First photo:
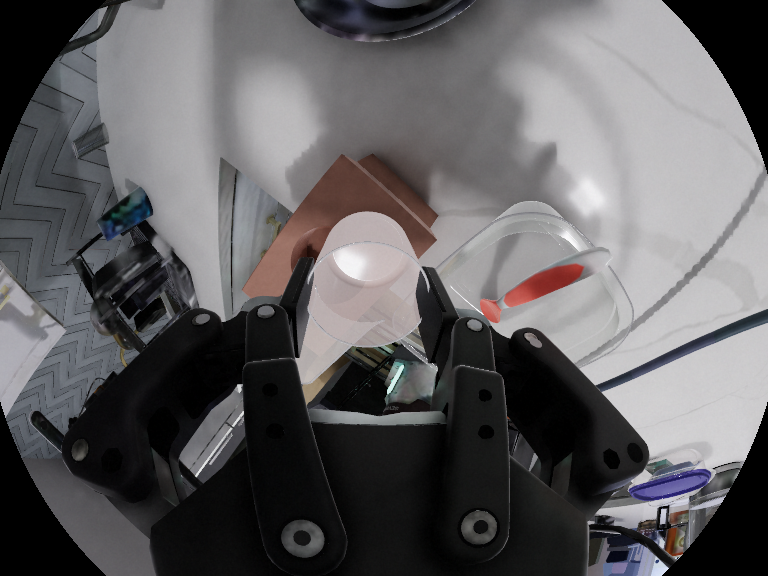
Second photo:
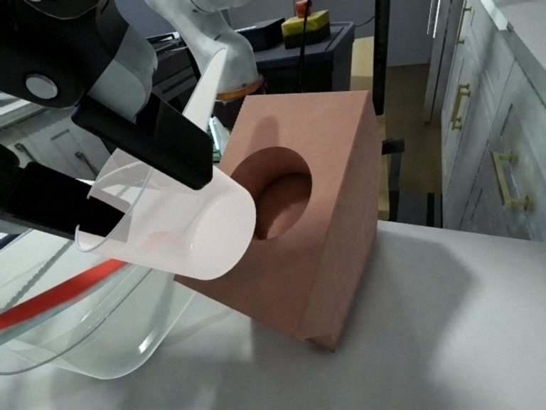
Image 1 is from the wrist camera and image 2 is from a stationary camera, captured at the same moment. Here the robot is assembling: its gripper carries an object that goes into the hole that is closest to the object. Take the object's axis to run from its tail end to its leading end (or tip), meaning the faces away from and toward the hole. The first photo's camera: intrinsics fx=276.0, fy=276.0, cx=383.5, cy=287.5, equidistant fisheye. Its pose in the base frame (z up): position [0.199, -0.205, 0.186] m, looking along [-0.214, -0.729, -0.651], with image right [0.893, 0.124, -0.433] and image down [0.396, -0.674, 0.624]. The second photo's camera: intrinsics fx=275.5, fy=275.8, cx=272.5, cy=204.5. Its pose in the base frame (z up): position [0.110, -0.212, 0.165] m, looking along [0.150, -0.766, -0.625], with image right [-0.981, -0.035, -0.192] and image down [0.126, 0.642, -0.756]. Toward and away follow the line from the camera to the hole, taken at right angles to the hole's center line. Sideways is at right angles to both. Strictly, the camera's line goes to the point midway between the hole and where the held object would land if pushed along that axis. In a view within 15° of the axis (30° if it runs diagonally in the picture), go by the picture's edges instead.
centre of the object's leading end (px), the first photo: [367, 250]
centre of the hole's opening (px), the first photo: [328, 266]
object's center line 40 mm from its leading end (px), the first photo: [367, 290]
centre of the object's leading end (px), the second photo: [221, 232]
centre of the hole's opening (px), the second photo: [264, 190]
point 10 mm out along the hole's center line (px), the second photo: [253, 182]
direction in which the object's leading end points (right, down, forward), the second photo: [0.60, 0.41, 0.68]
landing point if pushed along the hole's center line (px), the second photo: [229, 235]
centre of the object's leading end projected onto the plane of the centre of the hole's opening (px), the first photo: [368, 247]

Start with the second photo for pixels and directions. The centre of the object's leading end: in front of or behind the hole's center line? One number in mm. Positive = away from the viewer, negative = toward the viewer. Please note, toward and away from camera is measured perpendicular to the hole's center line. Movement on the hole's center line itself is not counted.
4.1

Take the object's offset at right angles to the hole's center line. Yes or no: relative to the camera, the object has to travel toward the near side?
Yes

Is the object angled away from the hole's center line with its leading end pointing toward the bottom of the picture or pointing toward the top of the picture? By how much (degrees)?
0°

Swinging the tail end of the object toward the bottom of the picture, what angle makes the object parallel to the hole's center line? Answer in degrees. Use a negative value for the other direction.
0

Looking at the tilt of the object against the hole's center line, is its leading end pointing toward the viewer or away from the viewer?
toward

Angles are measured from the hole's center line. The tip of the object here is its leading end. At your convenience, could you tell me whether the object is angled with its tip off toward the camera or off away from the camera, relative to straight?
Toward

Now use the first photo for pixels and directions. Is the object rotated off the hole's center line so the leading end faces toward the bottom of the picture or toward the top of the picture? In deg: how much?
up, 11°

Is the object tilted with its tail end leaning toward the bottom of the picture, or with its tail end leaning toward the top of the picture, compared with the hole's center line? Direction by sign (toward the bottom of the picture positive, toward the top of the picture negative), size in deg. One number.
11
